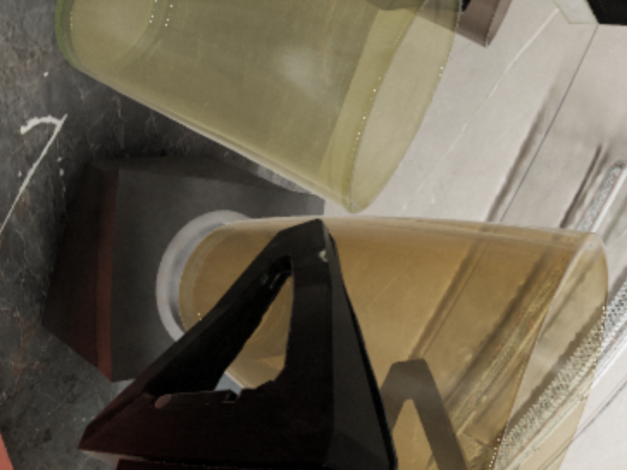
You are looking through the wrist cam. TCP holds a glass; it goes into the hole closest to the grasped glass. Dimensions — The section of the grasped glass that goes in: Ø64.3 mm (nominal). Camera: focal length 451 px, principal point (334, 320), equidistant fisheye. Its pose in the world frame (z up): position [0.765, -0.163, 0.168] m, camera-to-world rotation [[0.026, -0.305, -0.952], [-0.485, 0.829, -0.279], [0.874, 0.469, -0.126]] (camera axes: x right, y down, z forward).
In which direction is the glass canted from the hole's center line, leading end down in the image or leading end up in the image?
up
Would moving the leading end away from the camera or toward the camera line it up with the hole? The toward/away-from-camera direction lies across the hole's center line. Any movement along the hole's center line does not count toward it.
away
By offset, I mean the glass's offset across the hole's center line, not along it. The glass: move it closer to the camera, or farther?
Farther
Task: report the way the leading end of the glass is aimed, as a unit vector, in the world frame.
[-0.58, -0.05, -0.82]
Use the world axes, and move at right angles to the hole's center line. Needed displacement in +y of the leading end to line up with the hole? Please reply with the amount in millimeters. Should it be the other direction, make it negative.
-6.5
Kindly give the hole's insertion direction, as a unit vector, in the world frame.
[-0.57, 0.00, -0.82]
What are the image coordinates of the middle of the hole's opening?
(222, 284)
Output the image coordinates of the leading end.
(238, 290)
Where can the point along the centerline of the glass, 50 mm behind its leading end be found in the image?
(315, 317)
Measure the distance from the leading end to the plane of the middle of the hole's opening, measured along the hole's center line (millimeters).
36.0 mm
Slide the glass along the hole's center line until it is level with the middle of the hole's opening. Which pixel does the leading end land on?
(197, 278)
